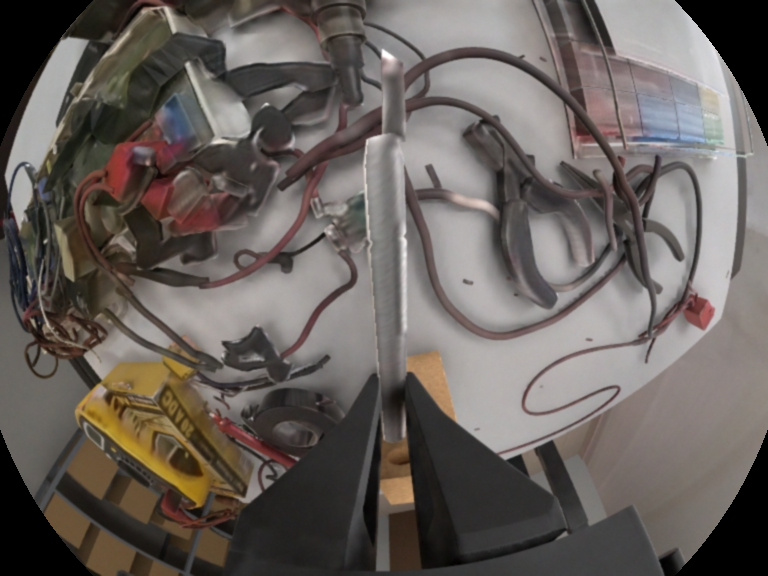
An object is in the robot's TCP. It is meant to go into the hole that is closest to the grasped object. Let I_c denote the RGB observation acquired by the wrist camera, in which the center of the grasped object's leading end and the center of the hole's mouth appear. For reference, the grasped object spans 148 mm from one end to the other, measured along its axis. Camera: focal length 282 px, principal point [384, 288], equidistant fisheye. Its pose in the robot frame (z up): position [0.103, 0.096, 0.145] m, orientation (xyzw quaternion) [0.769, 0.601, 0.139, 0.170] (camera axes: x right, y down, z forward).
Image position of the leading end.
[393, 439]

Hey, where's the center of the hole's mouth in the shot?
[402, 455]

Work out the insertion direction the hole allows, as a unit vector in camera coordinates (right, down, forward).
[0.24, 0.88, 0.42]

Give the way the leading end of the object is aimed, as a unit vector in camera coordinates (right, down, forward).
[0.04, 0.86, 0.51]

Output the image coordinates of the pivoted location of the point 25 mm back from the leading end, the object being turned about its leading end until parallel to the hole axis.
[380, 408]

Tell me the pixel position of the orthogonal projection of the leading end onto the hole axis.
[401, 453]

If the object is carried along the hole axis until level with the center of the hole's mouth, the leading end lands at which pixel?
[394, 441]

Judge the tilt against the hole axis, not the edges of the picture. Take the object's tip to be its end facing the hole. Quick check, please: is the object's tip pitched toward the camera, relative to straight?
No

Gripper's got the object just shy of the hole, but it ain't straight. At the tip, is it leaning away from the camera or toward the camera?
Away

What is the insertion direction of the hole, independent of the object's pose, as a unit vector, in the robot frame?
[1.00, 0.00, 0.00]

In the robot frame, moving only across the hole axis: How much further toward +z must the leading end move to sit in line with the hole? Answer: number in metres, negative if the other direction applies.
0.009

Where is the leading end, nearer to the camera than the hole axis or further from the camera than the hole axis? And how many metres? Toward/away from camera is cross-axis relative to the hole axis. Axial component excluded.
0.009 m further

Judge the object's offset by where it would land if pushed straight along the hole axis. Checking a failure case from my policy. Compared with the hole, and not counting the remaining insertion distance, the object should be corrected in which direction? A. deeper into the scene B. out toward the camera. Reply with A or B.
B

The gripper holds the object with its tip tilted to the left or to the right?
The tip is tilted to the left.

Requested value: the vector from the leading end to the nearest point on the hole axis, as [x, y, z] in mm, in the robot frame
[0.0, 3.2, 8.9]

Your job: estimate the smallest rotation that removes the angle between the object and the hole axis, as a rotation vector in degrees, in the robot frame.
[0, -5, 11]
